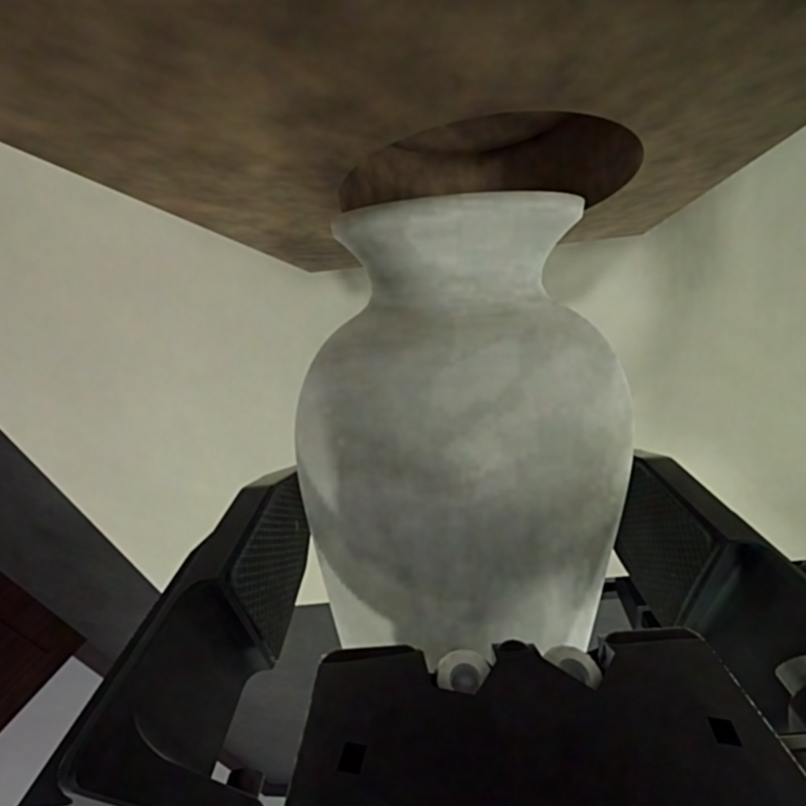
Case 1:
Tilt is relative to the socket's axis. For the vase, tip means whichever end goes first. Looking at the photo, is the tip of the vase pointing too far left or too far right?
It's pointing too far right.
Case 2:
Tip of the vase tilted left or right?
Right
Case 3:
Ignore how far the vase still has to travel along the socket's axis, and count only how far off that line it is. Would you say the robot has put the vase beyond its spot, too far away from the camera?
No
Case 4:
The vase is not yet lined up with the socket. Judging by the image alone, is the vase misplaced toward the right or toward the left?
Toward the left
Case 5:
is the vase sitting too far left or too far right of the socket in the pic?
too far left
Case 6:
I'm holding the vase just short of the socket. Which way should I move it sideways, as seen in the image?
Right.
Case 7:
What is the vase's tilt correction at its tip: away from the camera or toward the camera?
The tip needs 10° away from the camera.
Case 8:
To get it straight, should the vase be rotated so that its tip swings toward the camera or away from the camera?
Away from the camera
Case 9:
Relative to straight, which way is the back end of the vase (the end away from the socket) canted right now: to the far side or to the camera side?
Far side
